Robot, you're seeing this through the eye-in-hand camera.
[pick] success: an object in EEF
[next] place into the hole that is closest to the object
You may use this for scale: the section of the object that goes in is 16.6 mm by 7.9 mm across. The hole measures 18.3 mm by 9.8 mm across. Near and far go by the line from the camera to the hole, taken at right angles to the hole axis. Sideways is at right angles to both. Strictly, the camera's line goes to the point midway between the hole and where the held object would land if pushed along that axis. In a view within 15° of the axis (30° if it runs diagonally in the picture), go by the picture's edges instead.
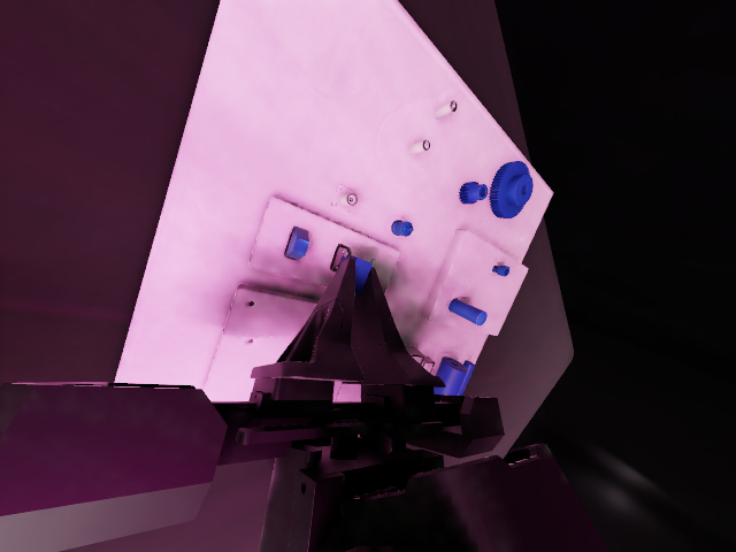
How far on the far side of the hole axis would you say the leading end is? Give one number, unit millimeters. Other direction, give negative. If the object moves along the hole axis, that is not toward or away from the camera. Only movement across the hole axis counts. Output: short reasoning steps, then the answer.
Leading end at (342, 268), hole at (341, 259)
Gap along the axis ≈ 19.4 mm
Pushed straight in, it lands at (334, 262)
Its miss has a component of 4.2 px towards the camera
Scale that way ≈ 1.15 px/mm
Offset = 4.2 / 1.15 = 3.7 mm
Answer: -3.7
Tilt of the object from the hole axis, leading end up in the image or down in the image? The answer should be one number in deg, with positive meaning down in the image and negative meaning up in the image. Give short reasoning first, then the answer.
Leading end at (342, 268)
20 mm back along its center line: (354, 274)
If it were straight, that would be at (353, 275)
The difference has a component of 1.7 px up in the image
At about 1.54 px/mm, that's 1.7 / 1.54 = 1.1 mm
Its back end leans asin(1.1 / 20) = 3° that way, so its leading end points down in the image
Answer: 3
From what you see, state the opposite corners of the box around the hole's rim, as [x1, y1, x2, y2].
[332, 247, 348, 270]
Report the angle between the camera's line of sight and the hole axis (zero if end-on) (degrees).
24 deg
